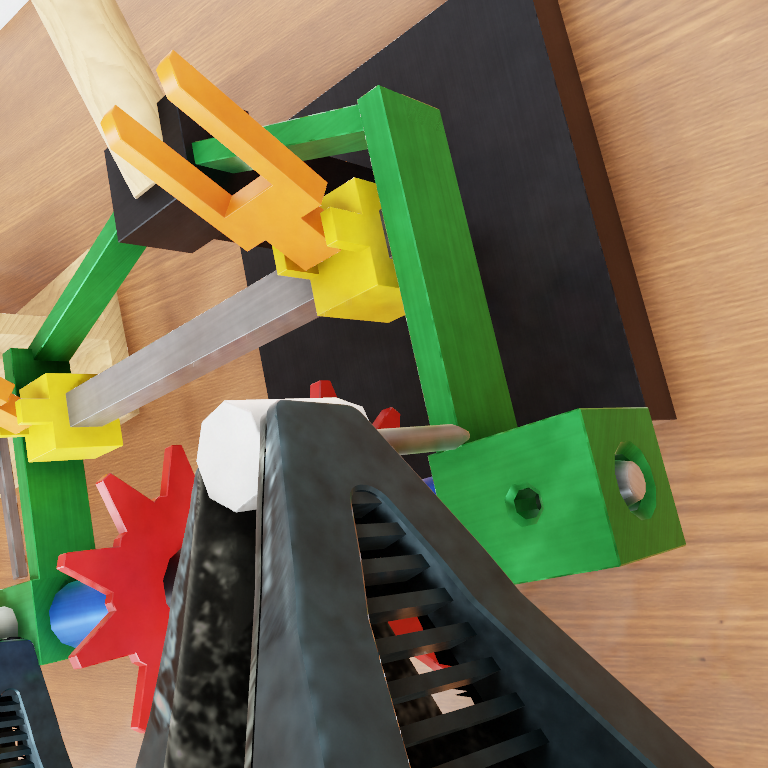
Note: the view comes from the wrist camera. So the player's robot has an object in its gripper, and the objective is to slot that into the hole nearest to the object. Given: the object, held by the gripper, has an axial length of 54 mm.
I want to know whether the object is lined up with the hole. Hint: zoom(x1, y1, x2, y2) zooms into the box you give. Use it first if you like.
zoom(380, 300, 640, 560)
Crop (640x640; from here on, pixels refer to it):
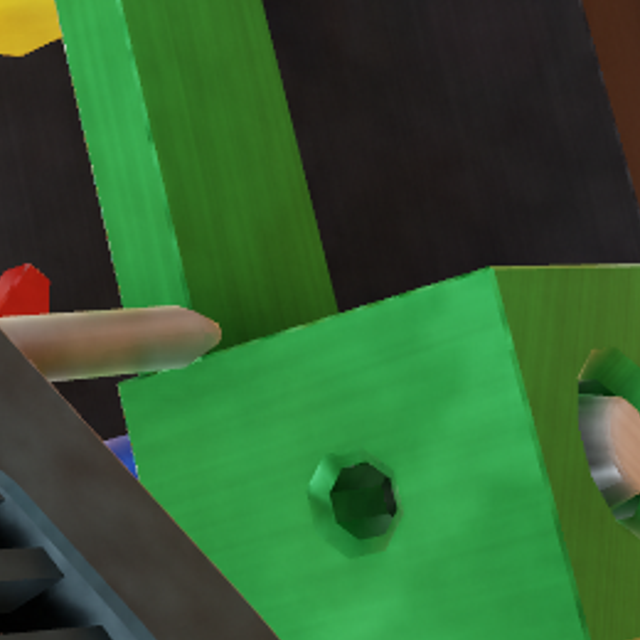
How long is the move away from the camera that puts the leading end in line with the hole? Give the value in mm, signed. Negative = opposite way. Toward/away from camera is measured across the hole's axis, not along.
-4
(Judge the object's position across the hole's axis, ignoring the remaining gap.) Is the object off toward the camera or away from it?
away
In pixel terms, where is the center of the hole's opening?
(354, 502)
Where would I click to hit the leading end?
(213, 333)
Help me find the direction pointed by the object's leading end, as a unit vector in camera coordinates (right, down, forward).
[0.67, -0.01, 0.75]
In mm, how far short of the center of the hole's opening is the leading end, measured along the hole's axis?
10 mm
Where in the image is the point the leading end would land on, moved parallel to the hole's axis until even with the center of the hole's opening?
(287, 329)
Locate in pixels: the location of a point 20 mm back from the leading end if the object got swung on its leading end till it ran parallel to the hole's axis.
(35, 343)
